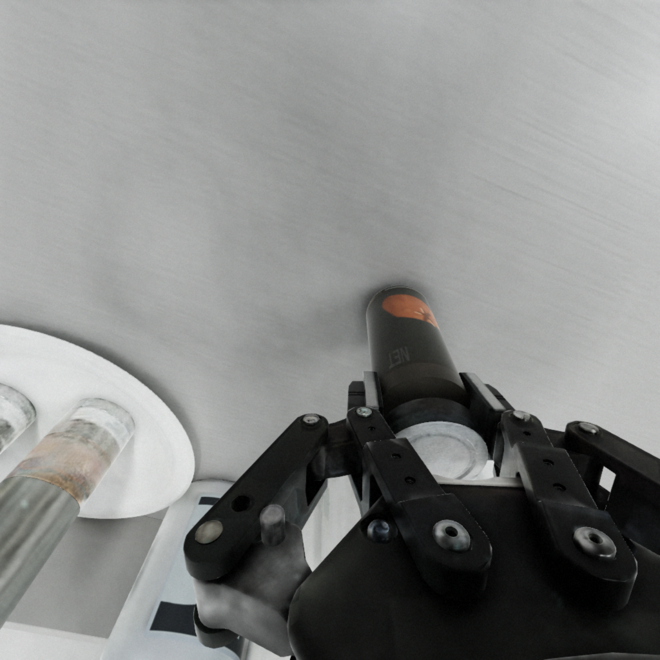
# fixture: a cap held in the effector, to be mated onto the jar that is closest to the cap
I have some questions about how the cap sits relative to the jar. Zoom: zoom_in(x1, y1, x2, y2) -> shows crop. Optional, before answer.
zoom_in(340, 310, 520, 490)
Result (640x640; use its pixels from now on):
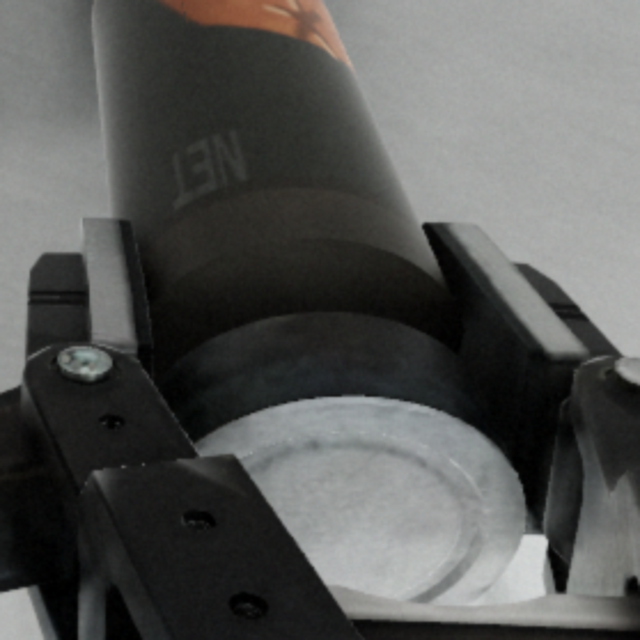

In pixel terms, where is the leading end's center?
(306, 442)

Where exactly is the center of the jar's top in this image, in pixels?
(292, 367)

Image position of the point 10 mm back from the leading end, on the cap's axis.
(324, 514)

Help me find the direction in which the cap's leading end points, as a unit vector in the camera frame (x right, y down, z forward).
[0.04, -0.52, 0.85]

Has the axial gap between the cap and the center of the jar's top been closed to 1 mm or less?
No

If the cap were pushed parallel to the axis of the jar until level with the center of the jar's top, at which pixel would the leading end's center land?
(292, 388)

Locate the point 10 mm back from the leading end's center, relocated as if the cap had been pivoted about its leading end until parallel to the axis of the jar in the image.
(324, 515)

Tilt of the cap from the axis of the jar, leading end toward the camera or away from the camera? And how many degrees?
0 deg

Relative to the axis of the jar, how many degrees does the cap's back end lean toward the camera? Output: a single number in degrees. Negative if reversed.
0

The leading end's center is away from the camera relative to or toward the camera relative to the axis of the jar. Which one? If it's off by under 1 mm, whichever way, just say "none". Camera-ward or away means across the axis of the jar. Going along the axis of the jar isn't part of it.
Away

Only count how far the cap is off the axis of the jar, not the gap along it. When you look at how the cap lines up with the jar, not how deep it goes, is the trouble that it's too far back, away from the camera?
Yes
